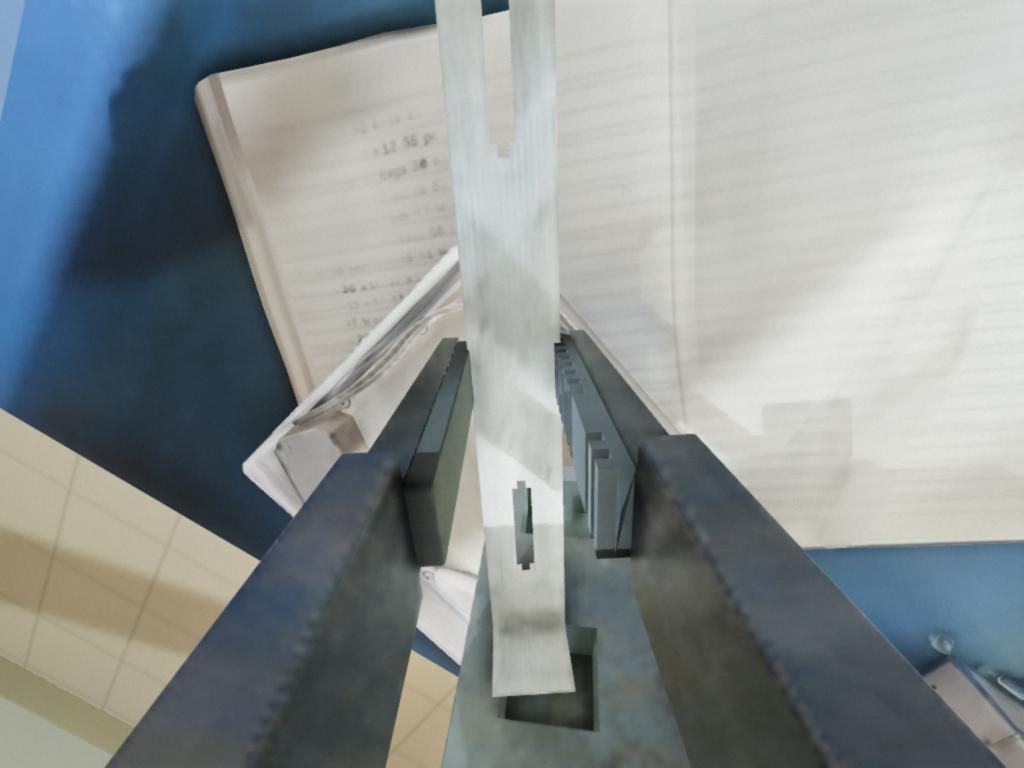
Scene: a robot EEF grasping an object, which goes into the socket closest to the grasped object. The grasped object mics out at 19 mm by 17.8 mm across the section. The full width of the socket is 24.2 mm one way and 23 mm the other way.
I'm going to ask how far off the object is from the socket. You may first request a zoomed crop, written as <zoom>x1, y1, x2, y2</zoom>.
<zoom>390, 368, 790, 768</zoom>
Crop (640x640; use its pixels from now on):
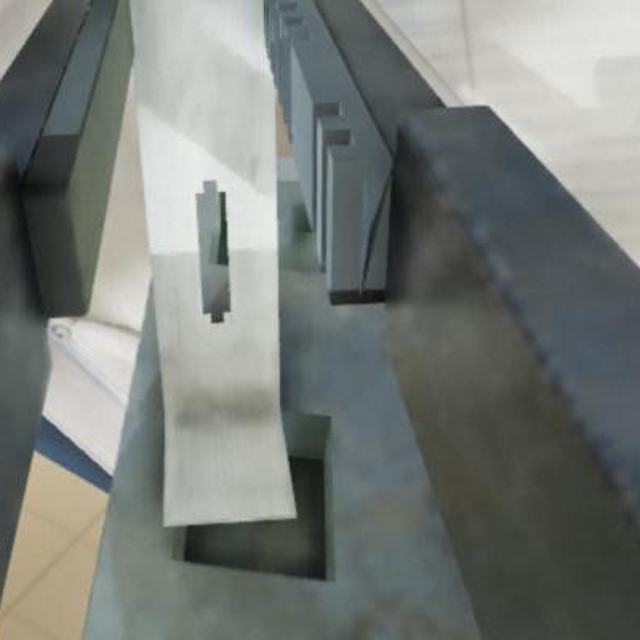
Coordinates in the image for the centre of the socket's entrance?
(256, 483)
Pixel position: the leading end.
(226, 463)
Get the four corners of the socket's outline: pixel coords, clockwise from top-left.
(191, 401), (331, 416), (335, 582), (171, 559)
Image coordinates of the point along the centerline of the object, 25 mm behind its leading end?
(219, 337)
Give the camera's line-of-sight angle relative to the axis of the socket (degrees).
19
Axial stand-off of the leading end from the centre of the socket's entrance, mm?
7 mm
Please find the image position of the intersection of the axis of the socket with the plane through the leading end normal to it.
(256, 464)
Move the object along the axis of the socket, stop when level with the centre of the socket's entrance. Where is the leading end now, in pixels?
(227, 482)
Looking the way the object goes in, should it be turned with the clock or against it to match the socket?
With it
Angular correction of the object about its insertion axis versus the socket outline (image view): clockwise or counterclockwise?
clockwise
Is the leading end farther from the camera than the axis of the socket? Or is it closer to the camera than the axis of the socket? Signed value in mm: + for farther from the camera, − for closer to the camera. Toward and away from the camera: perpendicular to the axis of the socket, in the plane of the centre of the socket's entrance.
0
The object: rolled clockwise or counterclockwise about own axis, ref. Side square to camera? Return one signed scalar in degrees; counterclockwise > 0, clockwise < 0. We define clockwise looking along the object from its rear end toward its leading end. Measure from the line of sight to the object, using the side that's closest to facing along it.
1
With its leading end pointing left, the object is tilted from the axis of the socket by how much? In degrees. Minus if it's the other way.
-1
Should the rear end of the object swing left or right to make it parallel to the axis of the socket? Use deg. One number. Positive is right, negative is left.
1
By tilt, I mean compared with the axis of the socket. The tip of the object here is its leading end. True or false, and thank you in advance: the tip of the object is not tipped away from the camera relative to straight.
True
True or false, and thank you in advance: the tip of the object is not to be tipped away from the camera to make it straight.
False
